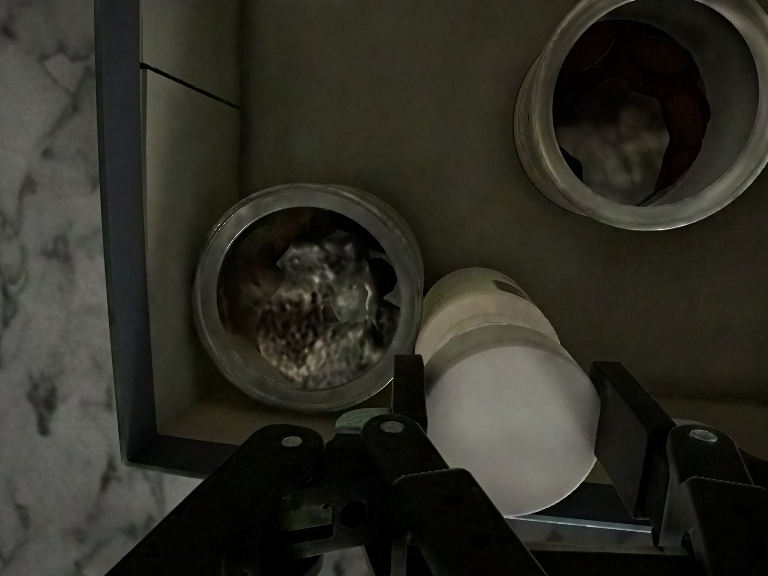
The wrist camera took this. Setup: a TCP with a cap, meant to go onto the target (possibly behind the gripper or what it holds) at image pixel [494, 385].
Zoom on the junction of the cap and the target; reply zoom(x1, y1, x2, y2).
zoom(310, 190, 670, 550)
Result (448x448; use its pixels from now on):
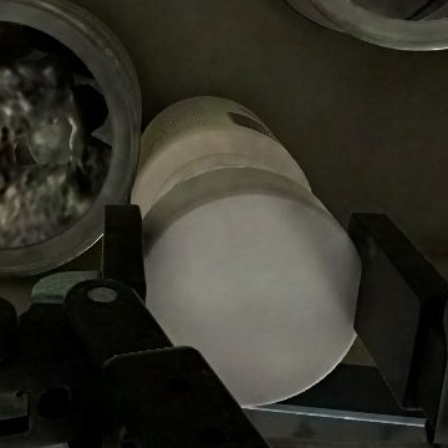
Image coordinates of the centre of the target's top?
(229, 242)
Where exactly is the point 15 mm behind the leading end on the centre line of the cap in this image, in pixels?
(247, 301)
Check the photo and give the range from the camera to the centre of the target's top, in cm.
20.6 cm
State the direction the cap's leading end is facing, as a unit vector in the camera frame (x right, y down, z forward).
[0.01, -0.22, 0.97]
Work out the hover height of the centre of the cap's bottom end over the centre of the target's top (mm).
29 mm
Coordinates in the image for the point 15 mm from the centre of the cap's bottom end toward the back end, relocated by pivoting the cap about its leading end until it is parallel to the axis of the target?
(242, 297)
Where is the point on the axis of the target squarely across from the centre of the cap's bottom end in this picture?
(242, 285)
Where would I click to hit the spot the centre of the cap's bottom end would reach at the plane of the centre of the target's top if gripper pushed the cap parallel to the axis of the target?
(222, 230)
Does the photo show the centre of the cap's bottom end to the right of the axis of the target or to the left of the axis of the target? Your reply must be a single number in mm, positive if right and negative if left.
-1
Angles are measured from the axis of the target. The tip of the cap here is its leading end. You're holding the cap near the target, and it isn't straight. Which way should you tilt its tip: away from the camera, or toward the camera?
away
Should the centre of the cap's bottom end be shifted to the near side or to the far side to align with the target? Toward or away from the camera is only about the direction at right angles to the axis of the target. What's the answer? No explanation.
far side
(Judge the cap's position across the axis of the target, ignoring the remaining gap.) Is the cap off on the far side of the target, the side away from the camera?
No
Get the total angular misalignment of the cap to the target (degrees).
5.0°
